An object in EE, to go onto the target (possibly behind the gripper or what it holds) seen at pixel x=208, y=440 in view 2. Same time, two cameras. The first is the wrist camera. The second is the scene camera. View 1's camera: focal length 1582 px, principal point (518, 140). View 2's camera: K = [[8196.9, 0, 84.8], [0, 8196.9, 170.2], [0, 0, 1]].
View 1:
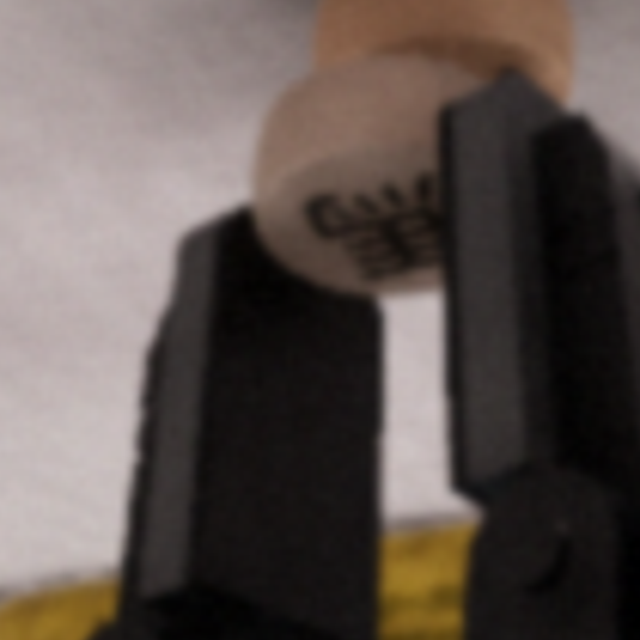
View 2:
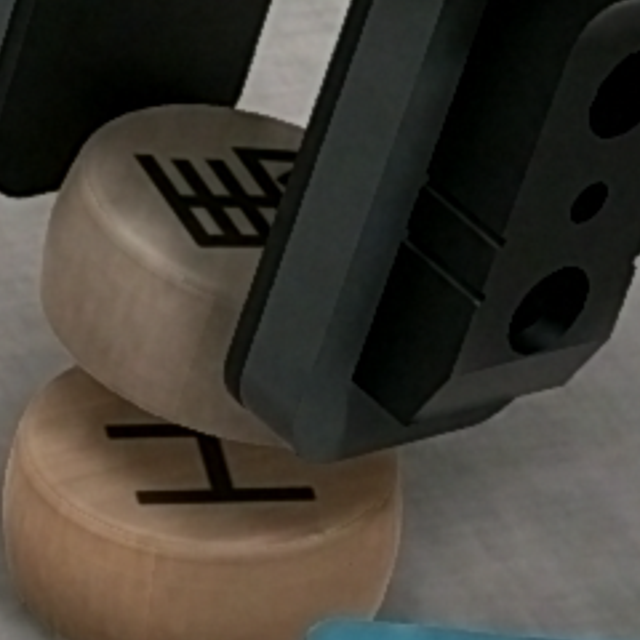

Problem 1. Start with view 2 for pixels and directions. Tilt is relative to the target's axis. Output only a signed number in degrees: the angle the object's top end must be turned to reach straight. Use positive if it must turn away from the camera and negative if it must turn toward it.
-2
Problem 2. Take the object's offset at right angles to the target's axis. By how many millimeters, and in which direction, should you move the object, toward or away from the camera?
5.1 mm toward the camera
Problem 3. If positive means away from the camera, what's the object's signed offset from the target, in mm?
+5.1 mm
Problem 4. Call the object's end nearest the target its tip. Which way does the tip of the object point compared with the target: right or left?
Left
